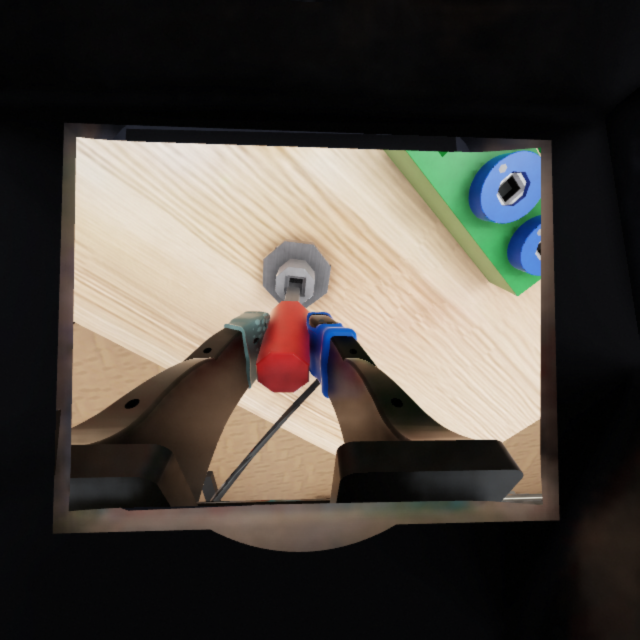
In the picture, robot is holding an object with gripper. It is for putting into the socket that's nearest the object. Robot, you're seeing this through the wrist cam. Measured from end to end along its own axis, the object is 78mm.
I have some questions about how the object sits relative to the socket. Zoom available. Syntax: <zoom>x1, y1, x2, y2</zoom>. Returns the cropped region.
<zoom>240, 230, 340, 330</zoom>
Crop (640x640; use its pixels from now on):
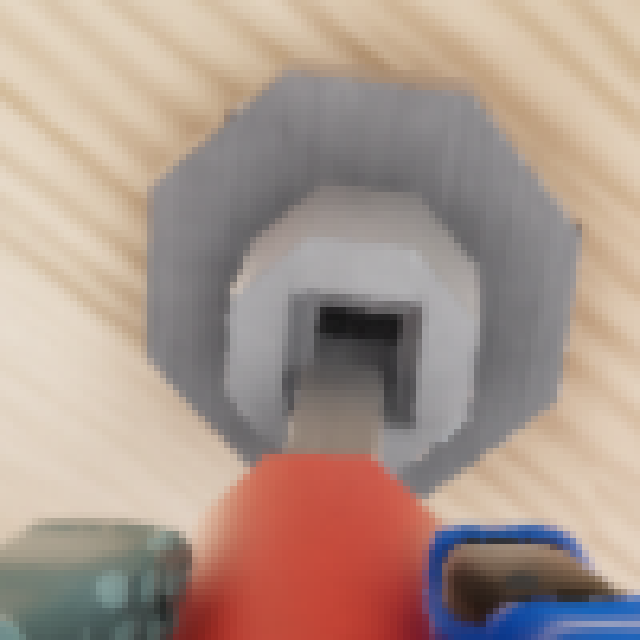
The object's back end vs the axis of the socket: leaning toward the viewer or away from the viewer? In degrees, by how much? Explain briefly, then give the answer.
If it were straight, the object would be seen about 21° from end-on
It's seen about 22° from end-on
Its back end leans 22 - 21 = 1° away from the viewer, so its leading end points toward the viewer
Answer: Away, 1°
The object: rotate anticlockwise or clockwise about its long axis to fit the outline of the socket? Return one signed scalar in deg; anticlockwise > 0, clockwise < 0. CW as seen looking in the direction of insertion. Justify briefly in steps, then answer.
Across its leading end, its midline runs from (306, 395) to (379, 397)
Matched to the socket, that would run from (306, 392) to (379, 399)
So it's rolled about 5° anticlockwise
Answer: -5
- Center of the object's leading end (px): (343, 396)
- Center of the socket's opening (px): (351, 360)
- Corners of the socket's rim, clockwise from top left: (293, 294), (419, 308), (407, 424), (285, 411)
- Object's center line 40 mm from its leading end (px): (317, 595)
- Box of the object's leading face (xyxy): [305, 360, 380, 430]
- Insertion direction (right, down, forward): [-0.04, -0.45, 0.89]
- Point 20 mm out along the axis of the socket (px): (339, 438)
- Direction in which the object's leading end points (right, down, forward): [-0.04, -0.48, 0.88]
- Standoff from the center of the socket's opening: 1.2 mm
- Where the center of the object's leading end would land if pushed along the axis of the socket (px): (343, 391)
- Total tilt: 2°
